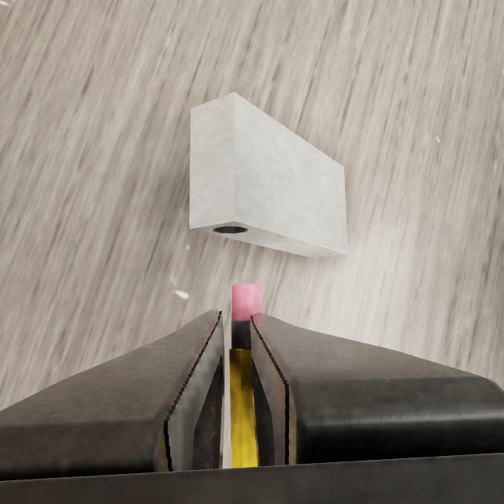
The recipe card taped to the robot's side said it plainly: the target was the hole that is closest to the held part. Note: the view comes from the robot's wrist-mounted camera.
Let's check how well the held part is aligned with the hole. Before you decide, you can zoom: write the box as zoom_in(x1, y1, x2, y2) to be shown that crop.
zoom_in(160, 170, 420, 430)
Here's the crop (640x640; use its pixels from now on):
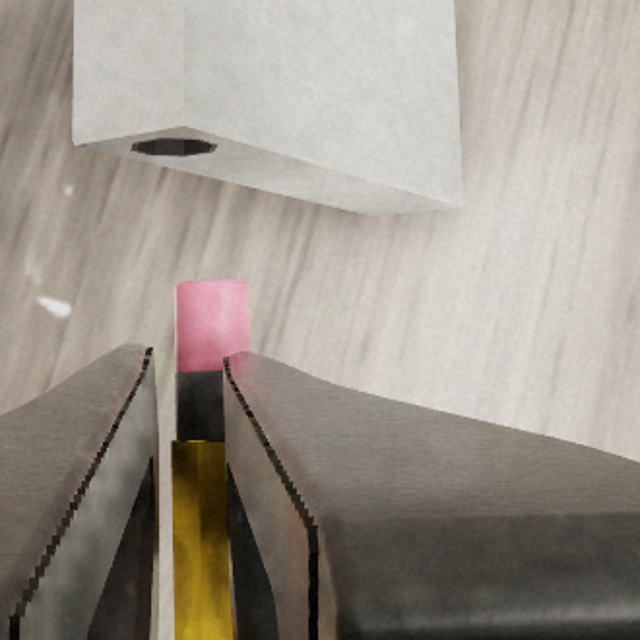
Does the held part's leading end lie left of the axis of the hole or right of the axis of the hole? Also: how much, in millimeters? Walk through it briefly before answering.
Leading end at (210, 282), hole at (174, 147)
Gap along the axis ≈ 16.3 mm
Pushed straight in, it lands at (209, 131)
Its miss has a component of 35.3 px right
Scale that way ≈ 8.98 px/mm
Offset = 35.3 / 8.98 = 3.9 mm
Answer: Right, 3.9 mm
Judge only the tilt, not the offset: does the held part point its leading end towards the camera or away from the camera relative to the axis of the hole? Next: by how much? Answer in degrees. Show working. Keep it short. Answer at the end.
If it were straight, the held part would be seen about 85° from end-on
It's seen about 84° from end-on
Its rear end leans 85 - 84 = 1° towards the camera, so its leading end points away from the camera
Answer: Away, 1°
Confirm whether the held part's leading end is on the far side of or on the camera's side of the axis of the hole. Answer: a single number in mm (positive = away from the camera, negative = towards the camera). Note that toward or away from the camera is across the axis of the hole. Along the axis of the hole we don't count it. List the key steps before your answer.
Leading end at (210, 282), hole at (174, 147)
Gap along the axis ≈ 16.3 mm
Pushed straight in, it lands at (209, 131)
Its miss has a component of 15.6 px towards the camera
Scale that way ≈ 1.93 px/mm
Offset = 15.6 / 1.93 = 8.1 mm
Answer: -8.1
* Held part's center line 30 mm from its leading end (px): (217, 580)
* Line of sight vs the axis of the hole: 78°
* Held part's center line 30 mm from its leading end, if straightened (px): (213, 579)
